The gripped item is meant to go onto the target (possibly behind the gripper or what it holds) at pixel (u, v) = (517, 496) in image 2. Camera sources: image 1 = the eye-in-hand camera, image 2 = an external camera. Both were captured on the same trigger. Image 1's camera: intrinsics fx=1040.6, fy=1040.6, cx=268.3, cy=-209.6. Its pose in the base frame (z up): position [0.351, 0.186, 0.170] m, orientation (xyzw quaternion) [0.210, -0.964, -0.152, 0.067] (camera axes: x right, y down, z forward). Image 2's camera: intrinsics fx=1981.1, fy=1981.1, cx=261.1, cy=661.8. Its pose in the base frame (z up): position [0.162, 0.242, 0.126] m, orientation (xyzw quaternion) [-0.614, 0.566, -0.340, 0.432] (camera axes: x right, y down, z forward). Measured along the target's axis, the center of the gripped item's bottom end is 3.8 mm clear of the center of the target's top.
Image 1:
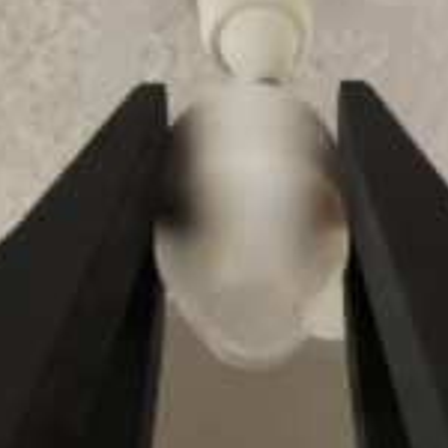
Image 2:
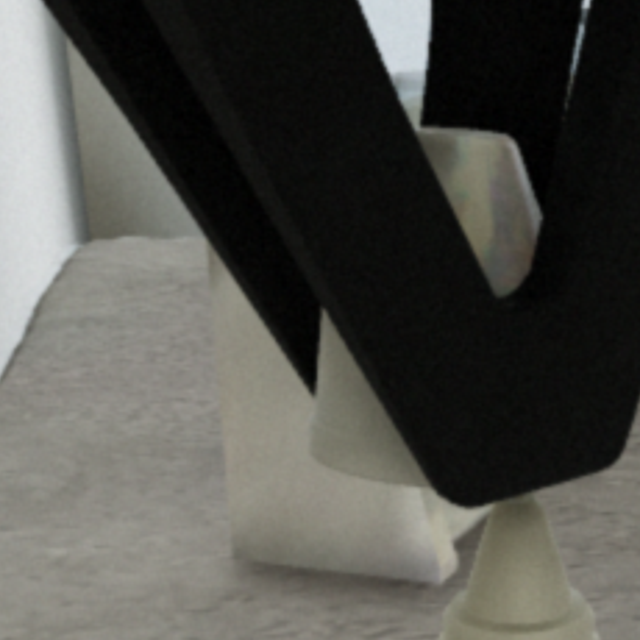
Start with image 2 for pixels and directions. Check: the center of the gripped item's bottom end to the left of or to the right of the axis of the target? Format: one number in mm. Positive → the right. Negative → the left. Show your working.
Leading end at (426, 459), target at (517, 496)
Gap along the axis ≈ 3.8 mm
Pushed straight on, it lands at (427, 503)
Its miss has a component of 89.5 px to the left
Scale that way ≈ 12.33 px/mm
Offset = 89.5 / 12.33 = 7.3 mm
Answer: -7.3

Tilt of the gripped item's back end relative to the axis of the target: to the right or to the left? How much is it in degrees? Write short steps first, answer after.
Leading end at (426, 459)
20 mm back along its center line: (449, 207)
If it were straight, that would be at (416, 210)
The difference has a component of 33.6 px to the right
At about 13.02 px/mm, that's 33.6 / 13.02 = 2.6 mm
Its back end leans asin(2.6 / 20) = 7° that way, so its leading end points to the left
Answer: 7 deg right

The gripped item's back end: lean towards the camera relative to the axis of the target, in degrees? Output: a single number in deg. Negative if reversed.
-5
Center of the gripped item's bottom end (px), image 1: (249, 164)
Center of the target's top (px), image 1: (265, 88)
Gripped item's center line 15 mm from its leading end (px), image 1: (252, 248)
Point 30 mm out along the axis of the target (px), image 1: (288, 302)
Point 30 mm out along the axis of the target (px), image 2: (509, 120)
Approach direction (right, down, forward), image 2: [0.07, 0.92, 0.40]
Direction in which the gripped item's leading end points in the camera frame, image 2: [-0.06, 0.94, 0.33]
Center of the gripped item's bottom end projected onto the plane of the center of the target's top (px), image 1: (247, 142)

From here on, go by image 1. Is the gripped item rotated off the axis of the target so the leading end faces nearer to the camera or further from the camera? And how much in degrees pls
9 deg further

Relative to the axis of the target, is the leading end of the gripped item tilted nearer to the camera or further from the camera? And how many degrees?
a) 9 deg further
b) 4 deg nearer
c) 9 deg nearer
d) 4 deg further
a
